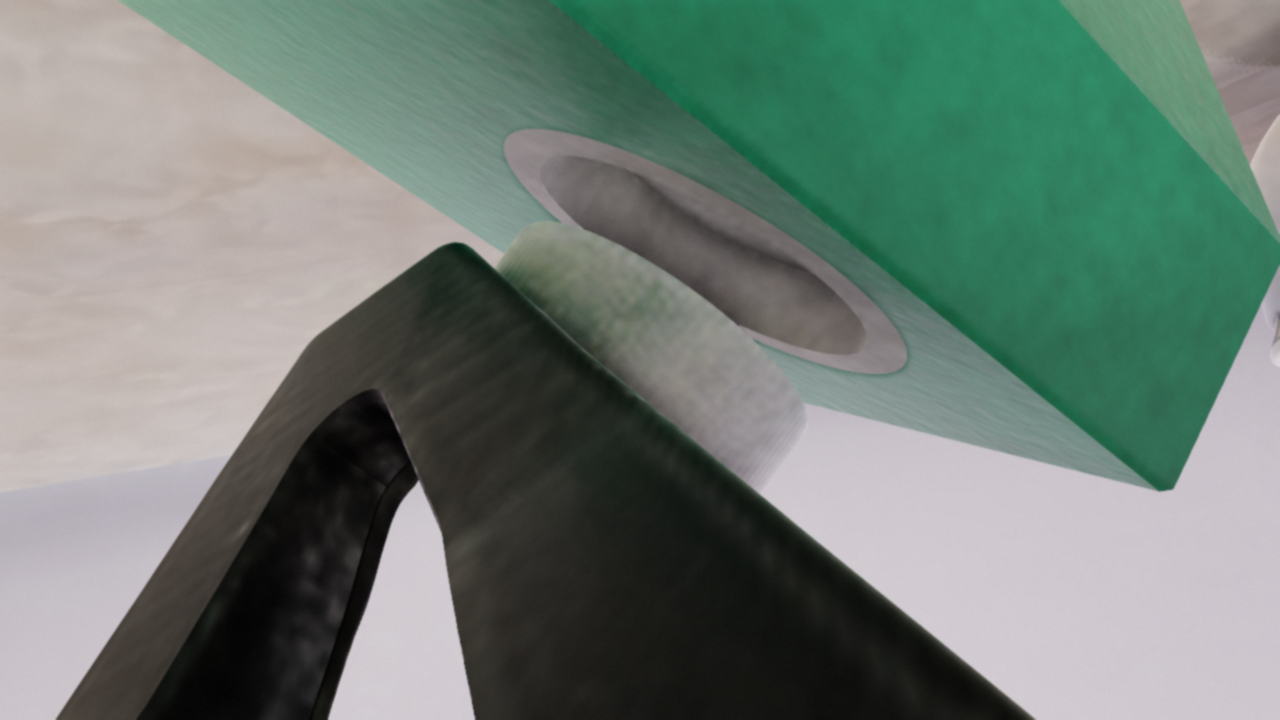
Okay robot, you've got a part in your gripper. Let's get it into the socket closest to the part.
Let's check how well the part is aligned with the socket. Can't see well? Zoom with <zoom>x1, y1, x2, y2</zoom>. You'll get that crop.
<zoom>340, 0, 910, 570</zoom>
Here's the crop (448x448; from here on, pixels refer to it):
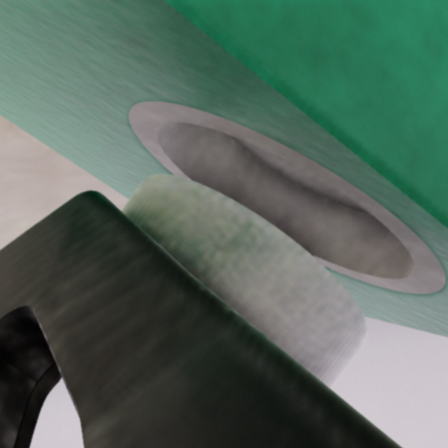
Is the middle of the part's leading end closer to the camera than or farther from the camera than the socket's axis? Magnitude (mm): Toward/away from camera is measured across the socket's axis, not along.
closer, 0.6 mm
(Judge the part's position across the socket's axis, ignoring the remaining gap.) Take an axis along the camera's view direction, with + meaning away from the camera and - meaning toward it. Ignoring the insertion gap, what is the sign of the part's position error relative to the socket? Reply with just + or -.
-
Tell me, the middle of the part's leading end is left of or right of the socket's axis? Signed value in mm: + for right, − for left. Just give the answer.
0.2
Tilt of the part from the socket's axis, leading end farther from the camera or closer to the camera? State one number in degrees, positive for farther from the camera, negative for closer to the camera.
6
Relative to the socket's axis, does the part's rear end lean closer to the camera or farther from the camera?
closer
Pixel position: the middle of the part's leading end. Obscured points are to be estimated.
(252, 262)
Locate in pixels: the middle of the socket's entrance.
(282, 206)
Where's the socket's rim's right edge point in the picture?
(408, 276)
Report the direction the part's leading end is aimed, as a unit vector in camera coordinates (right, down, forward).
[0.57, -0.79, 0.23]
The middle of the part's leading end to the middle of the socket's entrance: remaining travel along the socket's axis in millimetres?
6.4 mm
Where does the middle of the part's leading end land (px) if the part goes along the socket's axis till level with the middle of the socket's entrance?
(284, 205)
